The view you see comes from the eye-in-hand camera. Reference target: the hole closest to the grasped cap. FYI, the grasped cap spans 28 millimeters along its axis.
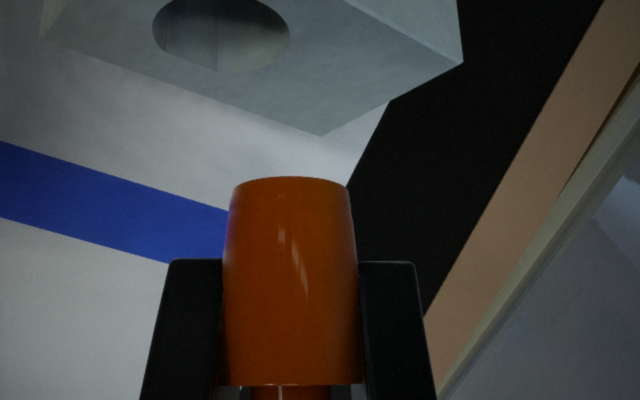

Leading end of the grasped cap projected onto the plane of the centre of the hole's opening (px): (288, 40)
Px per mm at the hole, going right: 7.4
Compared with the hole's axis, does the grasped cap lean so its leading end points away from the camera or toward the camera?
Toward
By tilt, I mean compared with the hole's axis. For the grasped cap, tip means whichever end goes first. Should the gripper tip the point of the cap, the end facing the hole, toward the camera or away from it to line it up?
Away from it
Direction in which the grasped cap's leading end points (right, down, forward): [-0.02, -0.96, 0.27]
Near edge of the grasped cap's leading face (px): (294, 175)
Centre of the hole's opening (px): (222, 36)
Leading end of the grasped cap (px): (290, 193)
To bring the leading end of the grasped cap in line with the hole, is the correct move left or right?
Left
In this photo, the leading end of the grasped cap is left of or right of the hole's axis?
Right
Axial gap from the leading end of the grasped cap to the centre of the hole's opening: 23 mm
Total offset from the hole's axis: 9 mm
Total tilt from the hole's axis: 4°
